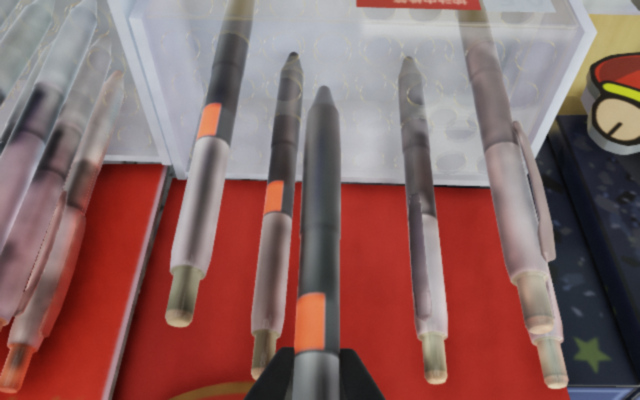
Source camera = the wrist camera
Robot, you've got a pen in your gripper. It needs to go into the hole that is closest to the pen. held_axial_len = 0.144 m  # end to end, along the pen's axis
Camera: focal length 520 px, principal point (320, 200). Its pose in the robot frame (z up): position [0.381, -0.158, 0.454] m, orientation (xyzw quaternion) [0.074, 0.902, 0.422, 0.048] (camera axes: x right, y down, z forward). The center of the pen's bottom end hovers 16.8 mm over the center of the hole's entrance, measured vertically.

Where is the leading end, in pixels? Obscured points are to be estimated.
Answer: (324, 88)
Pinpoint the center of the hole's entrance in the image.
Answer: (332, 51)
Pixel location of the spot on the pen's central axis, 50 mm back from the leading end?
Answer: (320, 211)
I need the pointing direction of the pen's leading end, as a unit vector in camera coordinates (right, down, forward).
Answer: [0.02, -0.78, 0.62]
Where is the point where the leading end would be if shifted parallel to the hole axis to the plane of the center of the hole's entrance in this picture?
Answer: (324, 57)
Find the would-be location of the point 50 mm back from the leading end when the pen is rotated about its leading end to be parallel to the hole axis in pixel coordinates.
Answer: (320, 209)
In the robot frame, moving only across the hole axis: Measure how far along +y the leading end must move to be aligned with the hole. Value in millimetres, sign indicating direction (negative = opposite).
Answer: -1.8
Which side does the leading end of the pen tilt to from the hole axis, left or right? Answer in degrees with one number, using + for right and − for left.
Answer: 0
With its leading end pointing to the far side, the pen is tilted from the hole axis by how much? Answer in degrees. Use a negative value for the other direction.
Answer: -1
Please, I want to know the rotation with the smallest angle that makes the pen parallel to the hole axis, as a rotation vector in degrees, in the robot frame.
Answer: [1, 0, 0]
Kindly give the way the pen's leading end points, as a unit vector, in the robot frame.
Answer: [0.00, -0.02, -1.00]
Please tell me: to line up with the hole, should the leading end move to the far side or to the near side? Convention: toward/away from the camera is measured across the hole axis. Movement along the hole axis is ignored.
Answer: Near side
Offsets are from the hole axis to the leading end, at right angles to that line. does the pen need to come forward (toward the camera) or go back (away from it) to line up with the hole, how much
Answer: forward, 2.3 mm
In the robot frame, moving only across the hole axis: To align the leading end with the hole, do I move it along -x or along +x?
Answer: -x
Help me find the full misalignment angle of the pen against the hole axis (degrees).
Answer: 1°
